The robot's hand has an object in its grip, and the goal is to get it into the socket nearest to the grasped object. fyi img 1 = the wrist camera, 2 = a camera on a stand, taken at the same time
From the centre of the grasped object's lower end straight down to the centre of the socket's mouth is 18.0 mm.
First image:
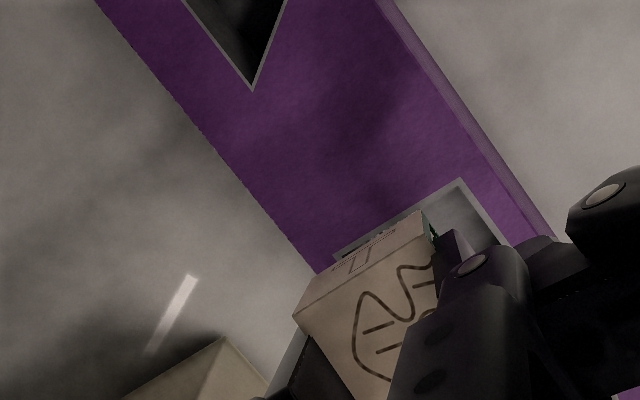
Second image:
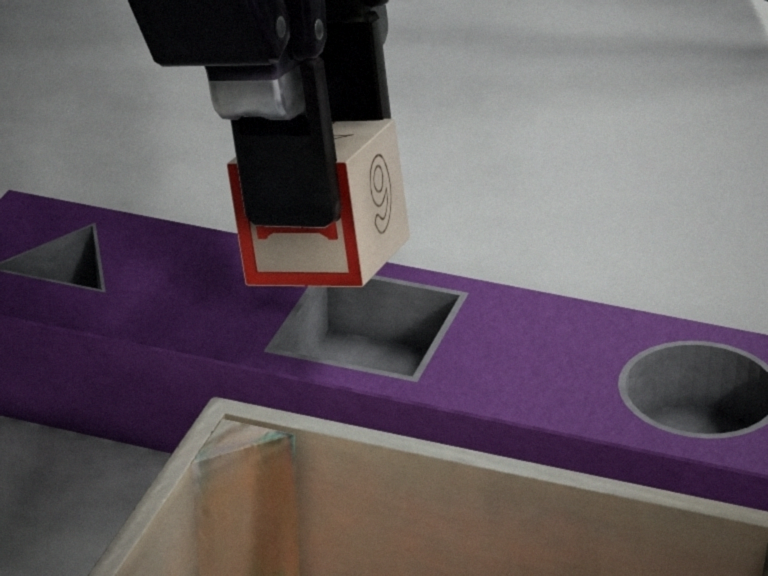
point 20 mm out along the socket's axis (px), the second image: (367, 250)
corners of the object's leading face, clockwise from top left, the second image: (245, 285), (297, 237), (410, 238), (363, 287)
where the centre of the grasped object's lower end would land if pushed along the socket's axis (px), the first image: (403, 258)
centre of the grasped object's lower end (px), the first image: (400, 295)
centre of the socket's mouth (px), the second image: (368, 321)
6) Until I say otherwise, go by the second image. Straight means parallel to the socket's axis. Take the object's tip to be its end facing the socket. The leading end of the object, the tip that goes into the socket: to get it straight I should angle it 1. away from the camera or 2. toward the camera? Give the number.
1
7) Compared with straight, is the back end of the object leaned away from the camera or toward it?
Away from the camera
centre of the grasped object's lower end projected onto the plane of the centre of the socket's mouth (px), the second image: (330, 325)
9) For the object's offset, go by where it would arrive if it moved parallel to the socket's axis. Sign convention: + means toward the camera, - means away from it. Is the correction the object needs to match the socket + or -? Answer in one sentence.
The correction is -.
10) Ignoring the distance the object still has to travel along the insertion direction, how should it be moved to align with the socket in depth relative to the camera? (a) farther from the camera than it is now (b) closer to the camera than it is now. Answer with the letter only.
a
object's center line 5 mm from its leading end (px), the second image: (326, 241)
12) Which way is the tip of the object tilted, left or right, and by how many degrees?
Right, 7 degrees
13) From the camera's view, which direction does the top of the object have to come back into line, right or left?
Right
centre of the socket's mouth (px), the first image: (436, 272)
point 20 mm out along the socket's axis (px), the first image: (436, 315)
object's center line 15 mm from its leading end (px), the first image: (399, 315)
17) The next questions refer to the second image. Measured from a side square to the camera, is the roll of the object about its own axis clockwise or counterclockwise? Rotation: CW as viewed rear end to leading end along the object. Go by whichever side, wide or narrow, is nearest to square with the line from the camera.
clockwise
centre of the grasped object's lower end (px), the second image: (329, 261)
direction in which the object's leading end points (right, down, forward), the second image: [0.13, 0.92, 0.36]
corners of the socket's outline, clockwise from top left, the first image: (341, 256), (458, 184), (534, 289), (416, 350)
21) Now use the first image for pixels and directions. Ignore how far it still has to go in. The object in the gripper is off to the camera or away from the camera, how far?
To the camera, 4 mm.
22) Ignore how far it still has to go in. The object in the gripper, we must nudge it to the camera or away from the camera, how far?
Away from the camera, 4 mm.
